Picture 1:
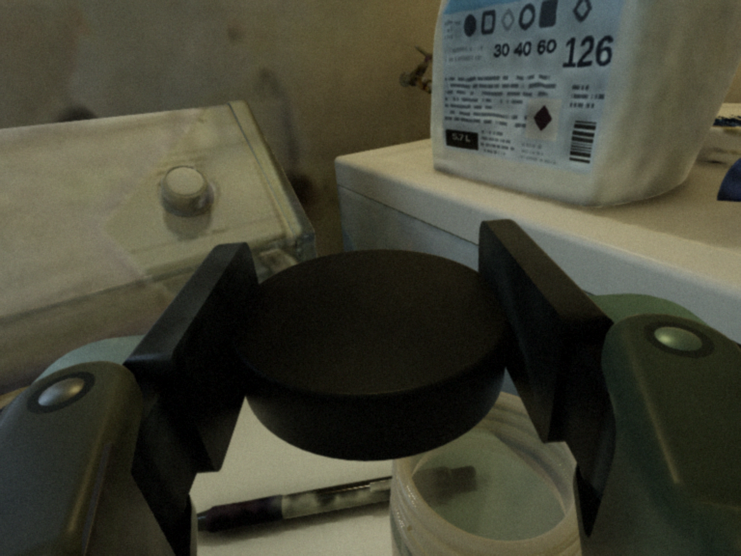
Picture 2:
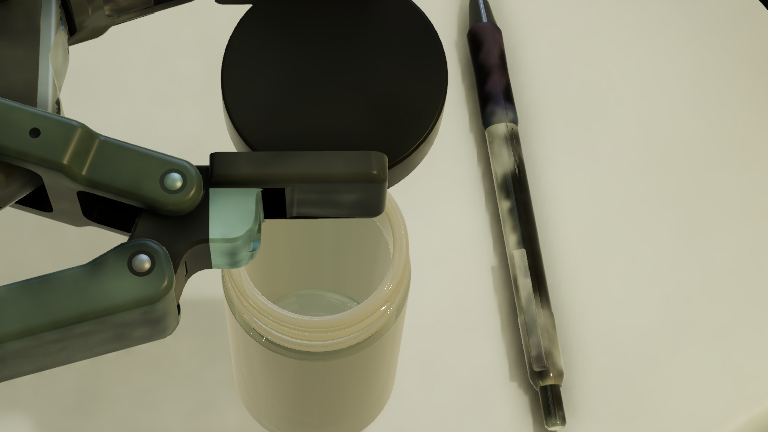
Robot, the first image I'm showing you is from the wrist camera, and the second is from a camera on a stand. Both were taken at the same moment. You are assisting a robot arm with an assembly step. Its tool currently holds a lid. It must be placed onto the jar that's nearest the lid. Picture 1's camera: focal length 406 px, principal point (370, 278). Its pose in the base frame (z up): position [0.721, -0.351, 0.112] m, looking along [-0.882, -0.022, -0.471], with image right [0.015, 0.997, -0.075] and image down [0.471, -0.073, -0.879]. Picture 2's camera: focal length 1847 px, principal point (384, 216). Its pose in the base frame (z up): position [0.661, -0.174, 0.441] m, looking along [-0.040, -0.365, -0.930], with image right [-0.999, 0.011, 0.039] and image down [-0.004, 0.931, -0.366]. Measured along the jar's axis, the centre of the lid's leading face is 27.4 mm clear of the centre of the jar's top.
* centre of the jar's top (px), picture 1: (488, 454)
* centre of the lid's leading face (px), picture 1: (372, 355)
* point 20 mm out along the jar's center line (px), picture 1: (494, 388)
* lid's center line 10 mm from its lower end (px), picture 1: (368, 314)
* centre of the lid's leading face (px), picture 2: (333, 98)
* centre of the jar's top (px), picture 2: (316, 241)
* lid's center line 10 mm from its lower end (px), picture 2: (334, 79)
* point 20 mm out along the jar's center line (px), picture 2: (316, 210)
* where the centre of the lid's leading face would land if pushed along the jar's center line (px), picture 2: (332, 146)
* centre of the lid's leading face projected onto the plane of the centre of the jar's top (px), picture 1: (380, 447)
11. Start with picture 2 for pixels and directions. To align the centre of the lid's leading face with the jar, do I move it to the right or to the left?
left
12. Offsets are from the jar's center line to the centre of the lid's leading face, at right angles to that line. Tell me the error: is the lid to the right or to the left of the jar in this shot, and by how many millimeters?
To the right, 3.2 millimeters
